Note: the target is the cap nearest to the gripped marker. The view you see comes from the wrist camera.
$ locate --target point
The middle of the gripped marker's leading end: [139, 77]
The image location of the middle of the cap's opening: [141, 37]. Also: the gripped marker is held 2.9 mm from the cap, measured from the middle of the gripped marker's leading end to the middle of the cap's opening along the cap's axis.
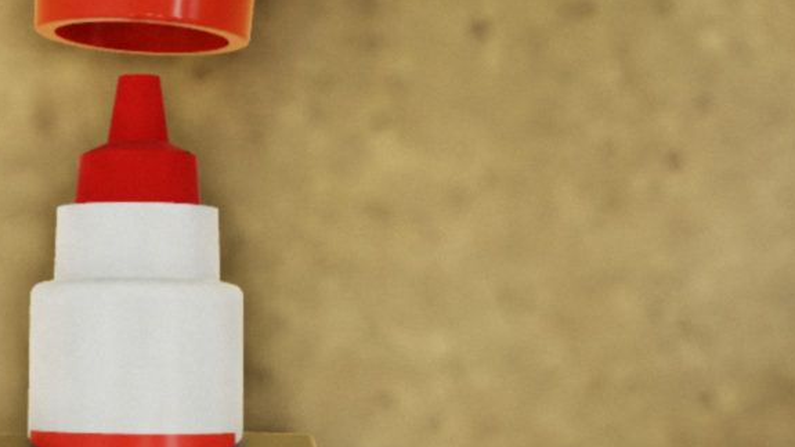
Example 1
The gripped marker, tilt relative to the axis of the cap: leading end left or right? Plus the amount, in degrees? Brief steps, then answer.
Leading end at [139, 77]
20 mm back along its center line: [136, 339]
If it were straight, that would be at [121, 339]
The difference has a component of 14.5 px right
At about 13.0 px/mm, that's 14.5 / 13.0 = 1.1 mm
Its tail end leans asin(1.1 / 20) = 3° that way, so its leading end points left
So: 3° left
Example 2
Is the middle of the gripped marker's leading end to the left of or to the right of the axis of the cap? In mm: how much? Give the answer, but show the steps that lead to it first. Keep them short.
Leading end at [139, 77], cap at [141, 37]
Gap along the axis ≈ 2.9 mm
Pushed straight in, it lands at [141, 38]
Its miss has a component of 0.0 px left
Scale that way ≈ 13.13 px/mm
Offset = 0.0 / 13.13 = 0.0 mm
So: 0.0 mm
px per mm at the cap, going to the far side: 2.2
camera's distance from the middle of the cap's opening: 15.3 cm
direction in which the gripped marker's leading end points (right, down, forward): [0.01, -1.00, -0.05]
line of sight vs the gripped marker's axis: 82°
